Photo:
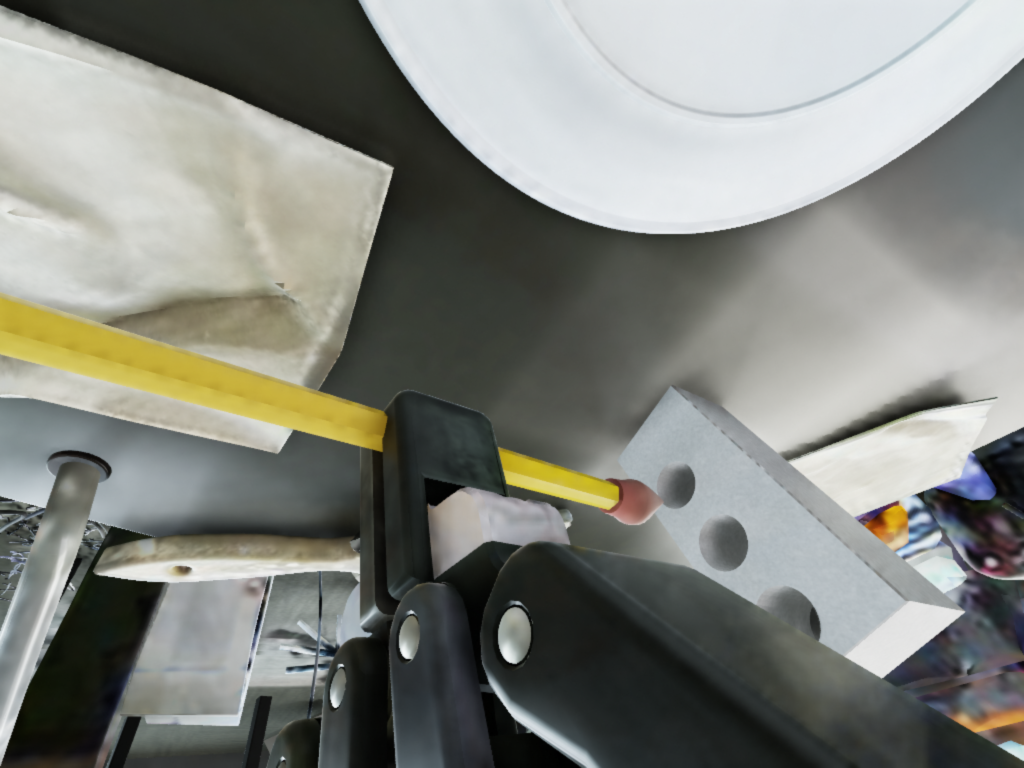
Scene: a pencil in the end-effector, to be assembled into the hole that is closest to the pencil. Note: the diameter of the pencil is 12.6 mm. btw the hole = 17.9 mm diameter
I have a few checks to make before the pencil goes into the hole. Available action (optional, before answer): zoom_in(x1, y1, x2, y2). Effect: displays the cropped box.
zoom_in(530, 420, 800, 690)
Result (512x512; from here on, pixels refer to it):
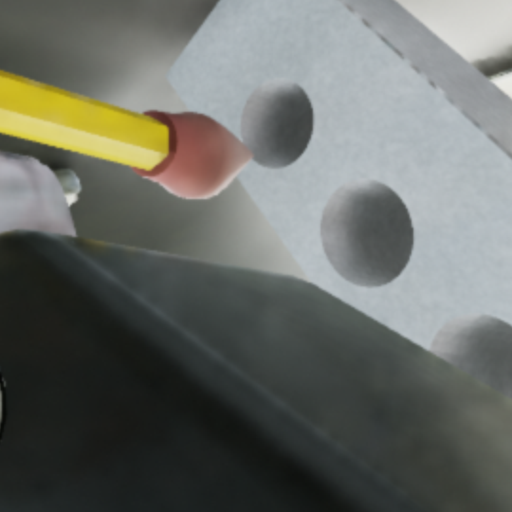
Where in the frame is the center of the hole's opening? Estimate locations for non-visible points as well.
x=364, y=231
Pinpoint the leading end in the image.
x=236, y=167
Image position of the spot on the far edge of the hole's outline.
x=321, y=220
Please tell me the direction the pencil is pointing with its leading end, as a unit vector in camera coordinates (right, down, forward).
[0.76, 0.32, 0.57]
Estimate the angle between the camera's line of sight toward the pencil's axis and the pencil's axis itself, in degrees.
34
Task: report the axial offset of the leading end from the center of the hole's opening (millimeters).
32.8
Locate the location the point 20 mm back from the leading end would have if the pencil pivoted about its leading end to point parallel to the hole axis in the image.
x=140, y=143
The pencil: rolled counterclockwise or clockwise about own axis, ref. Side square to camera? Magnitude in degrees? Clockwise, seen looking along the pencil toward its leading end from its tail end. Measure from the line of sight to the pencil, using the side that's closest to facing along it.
33° clockwise
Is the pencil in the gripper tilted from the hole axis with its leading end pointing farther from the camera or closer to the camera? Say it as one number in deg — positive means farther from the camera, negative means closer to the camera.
+9
